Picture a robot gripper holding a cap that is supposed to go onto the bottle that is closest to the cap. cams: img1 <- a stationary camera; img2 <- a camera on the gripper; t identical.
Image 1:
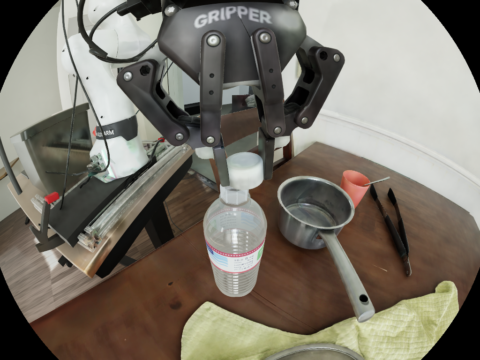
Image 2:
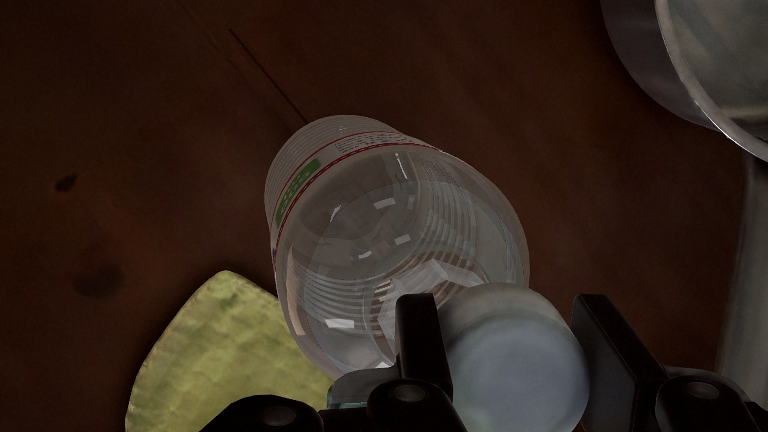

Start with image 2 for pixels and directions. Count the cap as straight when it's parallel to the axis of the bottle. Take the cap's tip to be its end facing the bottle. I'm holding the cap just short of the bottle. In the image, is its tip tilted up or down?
Up
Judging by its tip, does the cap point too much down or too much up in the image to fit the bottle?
up
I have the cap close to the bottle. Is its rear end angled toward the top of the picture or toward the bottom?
Bottom
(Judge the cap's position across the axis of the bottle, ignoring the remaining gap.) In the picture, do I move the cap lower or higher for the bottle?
Move it higher in the picture.
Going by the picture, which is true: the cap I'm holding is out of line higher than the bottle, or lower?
lower
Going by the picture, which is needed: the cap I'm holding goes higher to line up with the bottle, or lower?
higher
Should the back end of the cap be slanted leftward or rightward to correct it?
It should be slanted rightward.
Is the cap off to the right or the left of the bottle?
It's off to the right.
